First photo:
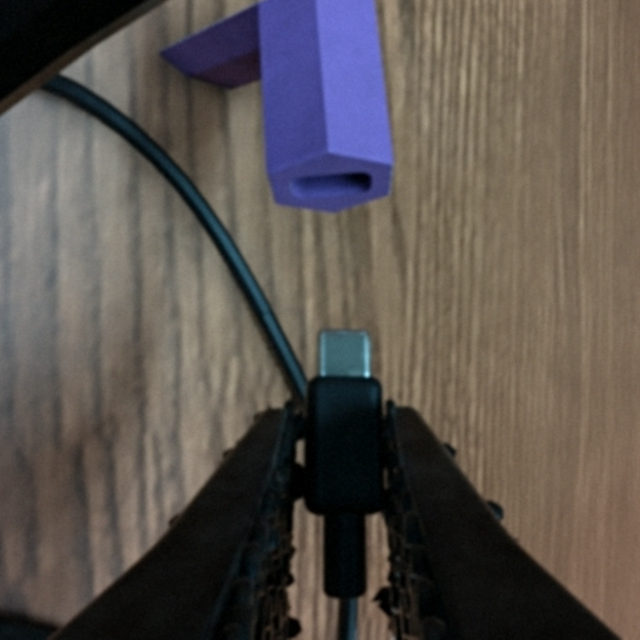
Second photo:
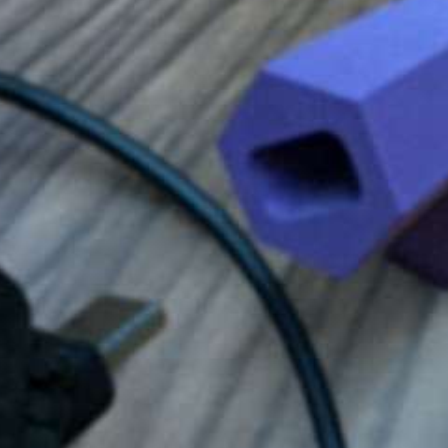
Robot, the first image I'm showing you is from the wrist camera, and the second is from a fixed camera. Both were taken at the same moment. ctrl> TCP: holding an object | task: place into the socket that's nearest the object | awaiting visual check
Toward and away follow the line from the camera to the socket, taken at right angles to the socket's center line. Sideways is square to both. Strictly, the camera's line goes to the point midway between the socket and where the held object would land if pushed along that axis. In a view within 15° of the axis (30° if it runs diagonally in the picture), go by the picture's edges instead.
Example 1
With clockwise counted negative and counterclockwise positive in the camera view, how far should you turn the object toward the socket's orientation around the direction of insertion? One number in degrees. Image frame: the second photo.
+11°
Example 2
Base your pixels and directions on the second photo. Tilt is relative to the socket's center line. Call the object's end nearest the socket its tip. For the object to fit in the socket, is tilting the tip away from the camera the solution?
Yes
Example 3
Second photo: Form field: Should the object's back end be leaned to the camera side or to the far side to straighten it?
The back end should be leaned 4° to the camera side.
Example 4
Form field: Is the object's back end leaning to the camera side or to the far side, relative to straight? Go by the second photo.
The back end leans 4° to the far side.
